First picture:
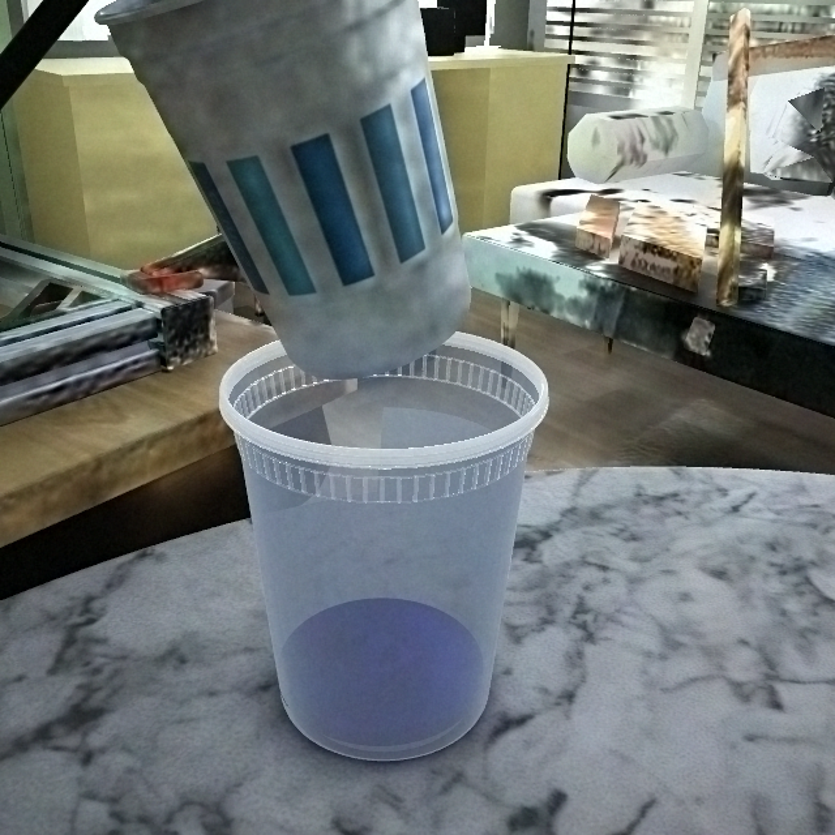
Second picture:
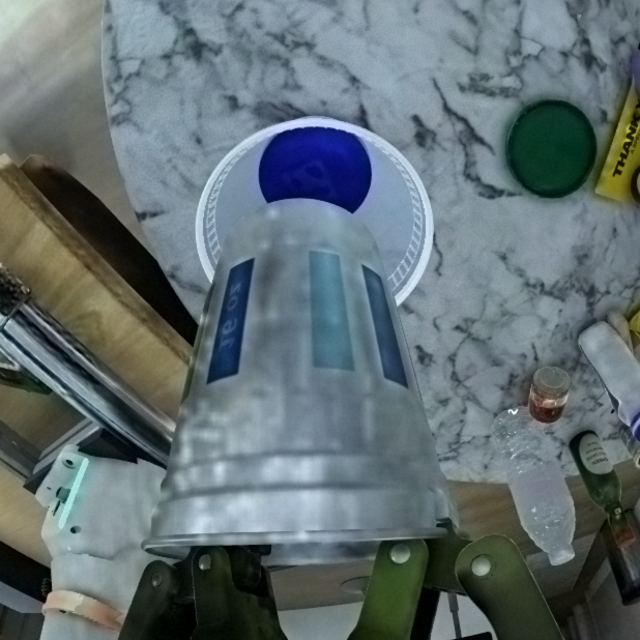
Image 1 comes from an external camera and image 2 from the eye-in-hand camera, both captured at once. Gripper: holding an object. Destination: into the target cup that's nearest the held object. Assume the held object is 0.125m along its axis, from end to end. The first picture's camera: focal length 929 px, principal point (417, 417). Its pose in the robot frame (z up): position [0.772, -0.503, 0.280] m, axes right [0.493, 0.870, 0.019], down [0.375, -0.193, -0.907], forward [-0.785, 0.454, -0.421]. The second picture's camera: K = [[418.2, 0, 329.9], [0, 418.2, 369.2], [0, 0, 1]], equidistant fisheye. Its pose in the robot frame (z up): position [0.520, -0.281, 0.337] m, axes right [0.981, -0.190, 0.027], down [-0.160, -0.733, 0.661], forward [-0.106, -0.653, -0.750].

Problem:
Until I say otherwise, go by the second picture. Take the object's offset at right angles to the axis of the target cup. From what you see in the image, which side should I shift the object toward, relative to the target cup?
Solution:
The right
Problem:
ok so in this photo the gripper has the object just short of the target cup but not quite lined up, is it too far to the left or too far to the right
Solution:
too far to the left
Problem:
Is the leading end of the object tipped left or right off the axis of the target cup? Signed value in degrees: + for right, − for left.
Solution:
-2.6
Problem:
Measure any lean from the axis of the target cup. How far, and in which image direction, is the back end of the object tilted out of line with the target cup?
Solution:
2.6° to the right
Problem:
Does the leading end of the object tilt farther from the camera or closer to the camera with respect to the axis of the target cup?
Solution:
closer
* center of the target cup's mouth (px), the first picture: (384, 379)
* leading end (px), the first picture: (381, 330)
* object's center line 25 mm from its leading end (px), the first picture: (359, 267)
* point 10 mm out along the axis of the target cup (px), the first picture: (384, 352)
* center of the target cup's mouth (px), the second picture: (314, 241)
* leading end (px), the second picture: (300, 255)
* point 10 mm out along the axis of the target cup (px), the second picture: (313, 250)
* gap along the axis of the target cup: 16 mm
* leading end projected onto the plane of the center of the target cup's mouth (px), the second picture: (301, 240)
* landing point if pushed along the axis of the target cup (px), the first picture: (381, 372)
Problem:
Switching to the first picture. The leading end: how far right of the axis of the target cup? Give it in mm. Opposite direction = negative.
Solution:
-1
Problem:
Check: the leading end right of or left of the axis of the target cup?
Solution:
left
